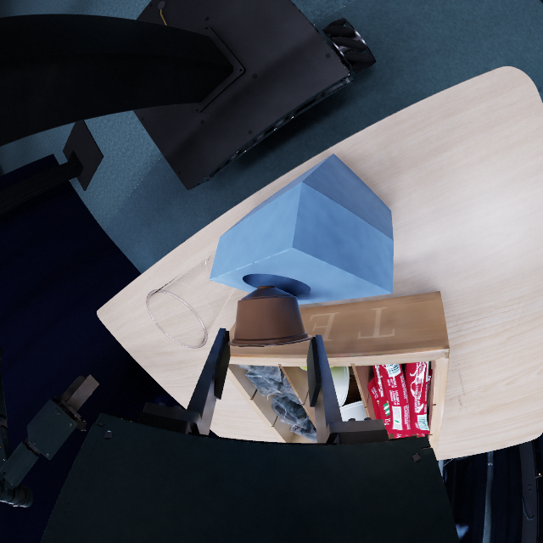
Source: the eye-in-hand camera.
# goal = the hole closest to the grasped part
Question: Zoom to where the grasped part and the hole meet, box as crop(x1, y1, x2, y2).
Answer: crop(180, 230, 350, 400)
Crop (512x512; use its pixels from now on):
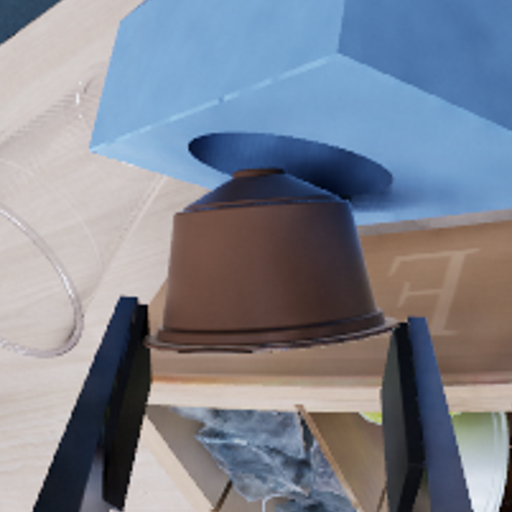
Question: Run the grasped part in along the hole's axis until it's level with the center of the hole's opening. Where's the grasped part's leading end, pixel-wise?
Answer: (260, 162)
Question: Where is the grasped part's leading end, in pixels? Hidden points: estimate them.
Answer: (258, 170)
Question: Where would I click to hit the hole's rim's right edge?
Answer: (391, 184)
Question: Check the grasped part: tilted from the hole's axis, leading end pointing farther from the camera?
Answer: No
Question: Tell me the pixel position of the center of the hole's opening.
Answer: (289, 166)
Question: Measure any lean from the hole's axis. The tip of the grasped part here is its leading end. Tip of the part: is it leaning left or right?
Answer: Left.
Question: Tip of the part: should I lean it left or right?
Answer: Right.
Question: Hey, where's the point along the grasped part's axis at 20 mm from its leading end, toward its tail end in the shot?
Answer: (265, 263)
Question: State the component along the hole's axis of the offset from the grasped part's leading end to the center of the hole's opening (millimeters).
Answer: 2
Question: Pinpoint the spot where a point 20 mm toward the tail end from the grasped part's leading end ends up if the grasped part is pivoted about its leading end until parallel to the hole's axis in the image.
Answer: (242, 261)
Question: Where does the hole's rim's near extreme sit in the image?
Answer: (297, 137)
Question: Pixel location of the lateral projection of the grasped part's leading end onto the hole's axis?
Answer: (288, 174)
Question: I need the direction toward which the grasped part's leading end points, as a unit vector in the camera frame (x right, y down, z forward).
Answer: [-0.08, -0.99, 0.14]
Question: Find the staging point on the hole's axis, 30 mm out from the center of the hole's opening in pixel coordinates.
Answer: (266, 305)
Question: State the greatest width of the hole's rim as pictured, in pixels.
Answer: 207
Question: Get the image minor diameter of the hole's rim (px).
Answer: 53
